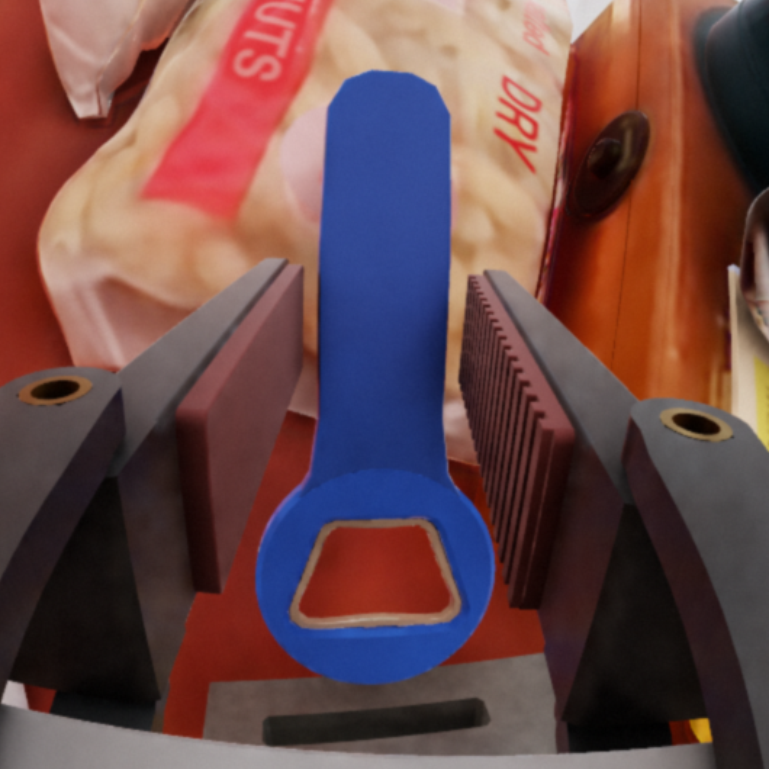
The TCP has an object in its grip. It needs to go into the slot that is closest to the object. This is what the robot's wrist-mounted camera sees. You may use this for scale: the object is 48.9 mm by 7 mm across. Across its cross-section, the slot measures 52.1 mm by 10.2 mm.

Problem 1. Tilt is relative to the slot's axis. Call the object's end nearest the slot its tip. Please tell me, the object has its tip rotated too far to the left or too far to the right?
Too far to the left.
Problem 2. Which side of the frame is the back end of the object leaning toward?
Right
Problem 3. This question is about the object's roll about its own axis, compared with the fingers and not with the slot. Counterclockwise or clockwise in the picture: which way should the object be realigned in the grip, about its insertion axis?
clockwise
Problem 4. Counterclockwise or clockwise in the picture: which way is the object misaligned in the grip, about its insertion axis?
counterclockwise
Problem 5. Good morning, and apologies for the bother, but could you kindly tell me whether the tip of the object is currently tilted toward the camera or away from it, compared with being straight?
Toward
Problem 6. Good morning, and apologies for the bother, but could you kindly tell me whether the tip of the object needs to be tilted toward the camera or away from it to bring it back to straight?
Away
